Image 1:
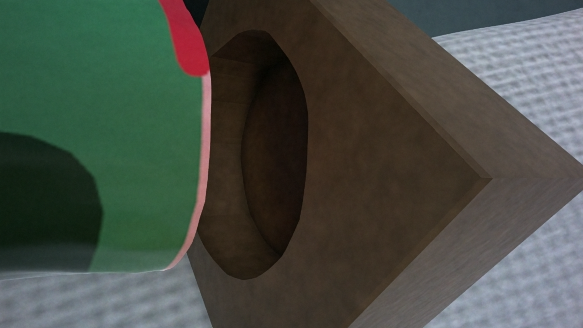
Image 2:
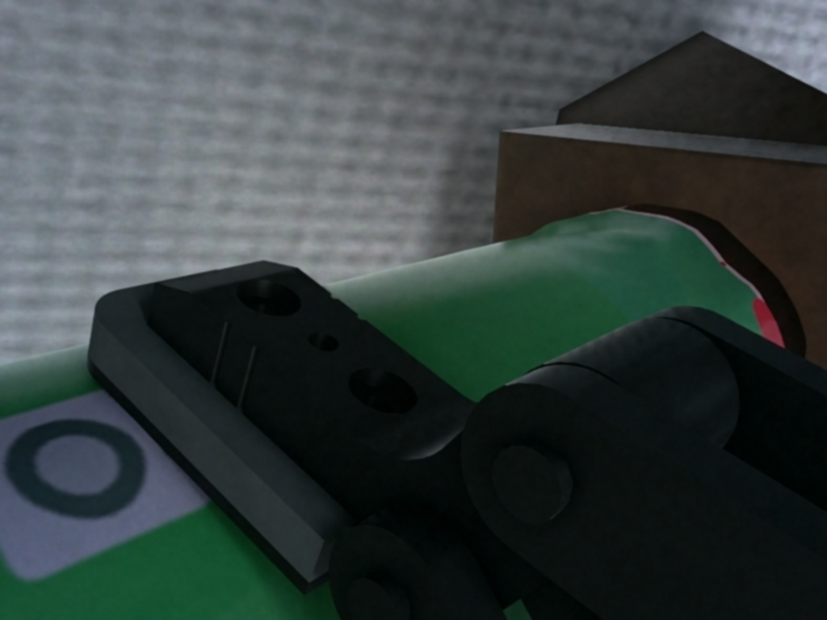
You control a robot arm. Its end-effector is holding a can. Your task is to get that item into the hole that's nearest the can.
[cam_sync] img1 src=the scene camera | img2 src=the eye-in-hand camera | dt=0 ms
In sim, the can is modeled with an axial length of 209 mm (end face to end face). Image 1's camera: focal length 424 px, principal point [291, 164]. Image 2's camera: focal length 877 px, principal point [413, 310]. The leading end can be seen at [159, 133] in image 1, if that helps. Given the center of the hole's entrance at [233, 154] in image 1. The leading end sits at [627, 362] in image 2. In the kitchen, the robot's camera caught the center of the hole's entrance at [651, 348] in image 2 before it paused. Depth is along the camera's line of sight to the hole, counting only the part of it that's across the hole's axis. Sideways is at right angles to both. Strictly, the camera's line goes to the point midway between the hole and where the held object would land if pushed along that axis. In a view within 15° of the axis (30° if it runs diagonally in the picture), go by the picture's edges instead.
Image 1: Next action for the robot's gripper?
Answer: Shift the can 4.9 mm toward the bottom of the picture. Then push it straight in.
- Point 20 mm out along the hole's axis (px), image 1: [170, 152]
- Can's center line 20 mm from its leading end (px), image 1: [78, 130]
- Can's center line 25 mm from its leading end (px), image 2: [573, 390]
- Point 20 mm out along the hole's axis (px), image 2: [617, 368]
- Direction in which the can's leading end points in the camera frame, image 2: [0.63, -0.19, 0.75]
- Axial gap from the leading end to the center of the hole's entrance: 23.1 mm
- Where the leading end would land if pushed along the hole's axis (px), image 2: [666, 339]
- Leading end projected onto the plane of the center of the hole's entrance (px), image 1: [233, 138]
